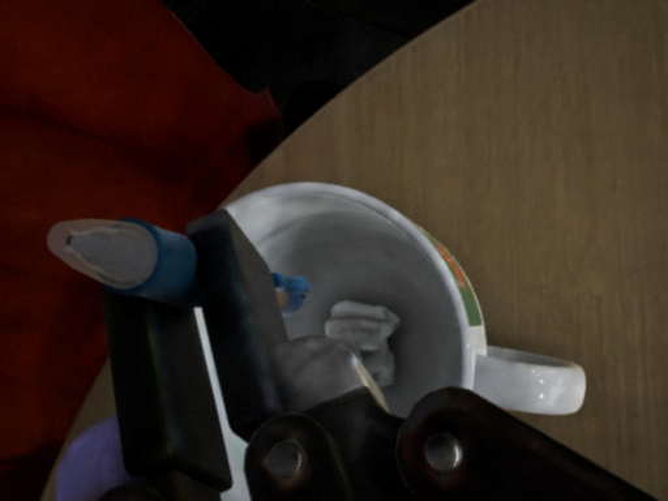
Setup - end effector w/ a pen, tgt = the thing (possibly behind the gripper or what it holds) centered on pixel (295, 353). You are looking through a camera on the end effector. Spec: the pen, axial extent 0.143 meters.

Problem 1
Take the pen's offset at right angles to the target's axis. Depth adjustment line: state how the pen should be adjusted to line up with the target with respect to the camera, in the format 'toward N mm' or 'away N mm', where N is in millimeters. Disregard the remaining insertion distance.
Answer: away 10.5 mm

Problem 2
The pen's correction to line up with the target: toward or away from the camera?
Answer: Away

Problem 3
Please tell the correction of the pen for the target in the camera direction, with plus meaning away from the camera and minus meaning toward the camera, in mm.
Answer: +10.5 mm

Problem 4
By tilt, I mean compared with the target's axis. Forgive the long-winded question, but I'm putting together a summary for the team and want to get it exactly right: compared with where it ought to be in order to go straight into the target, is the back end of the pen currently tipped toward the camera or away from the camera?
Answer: Toward

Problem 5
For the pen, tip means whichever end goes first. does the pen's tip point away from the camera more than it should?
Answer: yes

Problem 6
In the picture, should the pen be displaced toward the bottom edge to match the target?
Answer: Yes

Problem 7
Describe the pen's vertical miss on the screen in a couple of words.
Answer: Too far up
